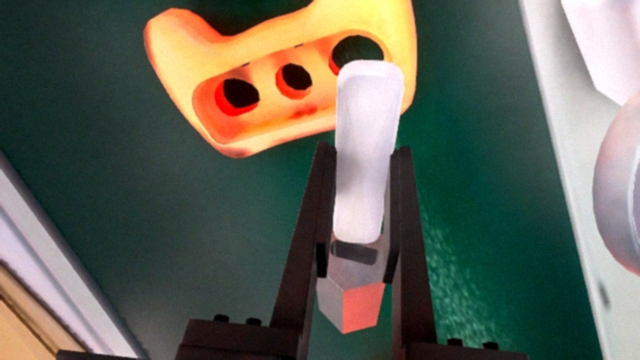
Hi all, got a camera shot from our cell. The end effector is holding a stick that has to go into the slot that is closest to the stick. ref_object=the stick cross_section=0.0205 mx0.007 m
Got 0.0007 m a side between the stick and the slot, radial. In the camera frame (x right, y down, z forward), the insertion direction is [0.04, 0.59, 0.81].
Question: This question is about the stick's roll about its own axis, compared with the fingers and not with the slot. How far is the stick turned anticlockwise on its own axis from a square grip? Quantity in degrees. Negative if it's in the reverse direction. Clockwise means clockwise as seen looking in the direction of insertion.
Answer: +1

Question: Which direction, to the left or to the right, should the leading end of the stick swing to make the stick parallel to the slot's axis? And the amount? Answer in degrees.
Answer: right, 1 degree

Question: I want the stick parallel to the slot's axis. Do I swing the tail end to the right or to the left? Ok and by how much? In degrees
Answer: left, 1 degree

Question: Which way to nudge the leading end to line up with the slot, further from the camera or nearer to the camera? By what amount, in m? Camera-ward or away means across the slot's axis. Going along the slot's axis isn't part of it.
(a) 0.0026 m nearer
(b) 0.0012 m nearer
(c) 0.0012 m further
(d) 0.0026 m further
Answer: a

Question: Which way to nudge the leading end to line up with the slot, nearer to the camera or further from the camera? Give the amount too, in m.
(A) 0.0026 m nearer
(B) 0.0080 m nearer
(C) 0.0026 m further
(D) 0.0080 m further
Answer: A

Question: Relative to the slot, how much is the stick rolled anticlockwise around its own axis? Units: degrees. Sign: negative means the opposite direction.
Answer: +11

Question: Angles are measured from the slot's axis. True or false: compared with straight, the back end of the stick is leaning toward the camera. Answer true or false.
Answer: false

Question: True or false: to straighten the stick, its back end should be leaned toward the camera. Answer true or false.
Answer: true
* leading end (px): (355, 238)
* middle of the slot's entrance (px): (354, 252)
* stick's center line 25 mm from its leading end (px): (359, 202)
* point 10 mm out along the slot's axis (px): (354, 242)
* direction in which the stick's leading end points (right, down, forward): [0.01, 0.69, 0.73]
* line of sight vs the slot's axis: 26 degrees
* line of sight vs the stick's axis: 35 degrees
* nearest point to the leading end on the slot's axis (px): (354, 243)
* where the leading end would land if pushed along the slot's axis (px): (355, 247)
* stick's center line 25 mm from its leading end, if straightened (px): (357, 208)
